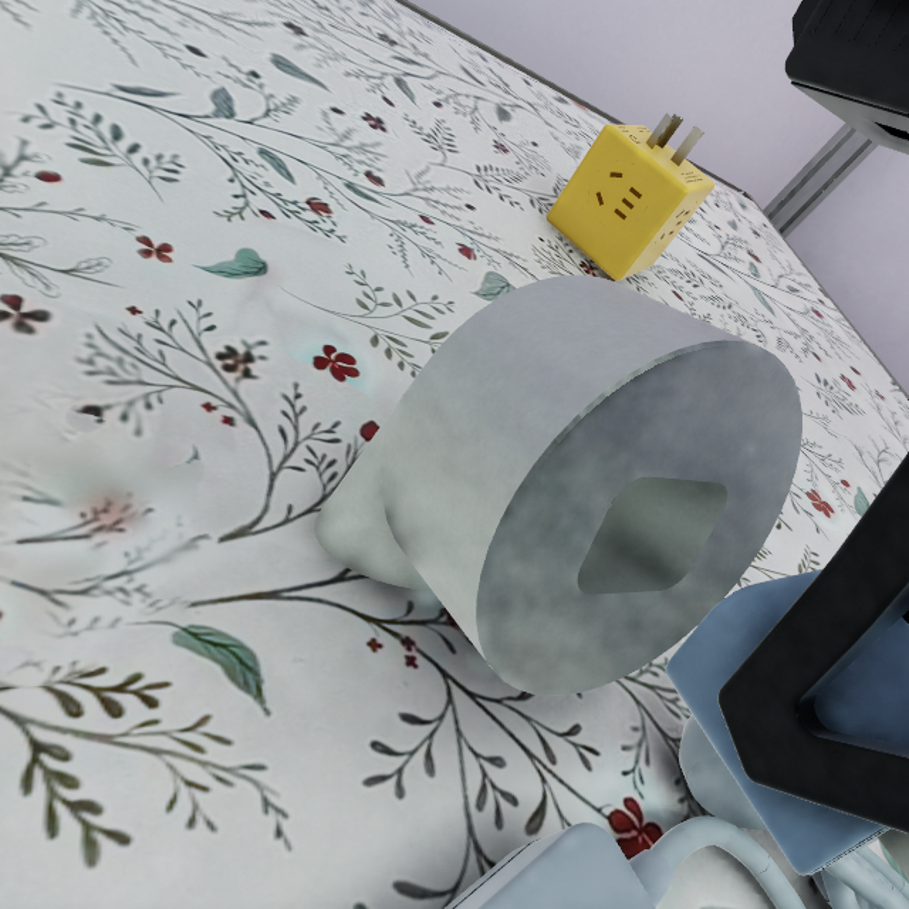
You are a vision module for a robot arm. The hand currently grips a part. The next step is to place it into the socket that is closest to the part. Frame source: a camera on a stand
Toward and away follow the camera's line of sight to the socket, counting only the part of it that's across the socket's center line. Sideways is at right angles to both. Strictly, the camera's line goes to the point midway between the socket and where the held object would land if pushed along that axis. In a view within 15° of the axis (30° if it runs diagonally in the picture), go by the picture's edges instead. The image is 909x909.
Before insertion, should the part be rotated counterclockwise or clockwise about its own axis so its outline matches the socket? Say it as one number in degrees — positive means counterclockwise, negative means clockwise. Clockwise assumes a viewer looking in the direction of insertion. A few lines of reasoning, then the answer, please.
Across its leading end, its midline runs from (718, 657) to (799, 569)
Matched to the socket, that would run from (709, 659) to (808, 567)
So it's rolled about 11° counterclockwise
So: -11
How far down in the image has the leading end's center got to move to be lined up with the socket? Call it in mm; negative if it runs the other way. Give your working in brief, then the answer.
Leading end at (756, 616), socket at (655, 538)
Gap along the axis ≈ 27.7 mm
Pushed straight in, it lands at (657, 537)
Its miss has a component of 1.5 px up in the image
Scale that way ≈ 4.48 px/mm
Offset = 1.5 / 4.48 = 0.3 mm
So: +0.3
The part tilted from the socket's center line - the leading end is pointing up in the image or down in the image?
Up
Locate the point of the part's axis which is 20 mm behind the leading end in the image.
(829, 708)
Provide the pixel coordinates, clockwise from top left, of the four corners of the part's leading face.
(726, 584), (863, 555), (779, 640), (649, 676)
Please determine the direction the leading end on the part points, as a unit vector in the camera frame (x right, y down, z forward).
[-0.38, -0.68, 0.63]
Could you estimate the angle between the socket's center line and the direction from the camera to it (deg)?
59°
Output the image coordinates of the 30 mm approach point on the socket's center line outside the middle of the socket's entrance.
(764, 624)
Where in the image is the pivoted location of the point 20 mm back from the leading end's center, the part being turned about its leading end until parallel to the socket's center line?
(848, 689)
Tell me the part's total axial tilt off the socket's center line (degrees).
14°
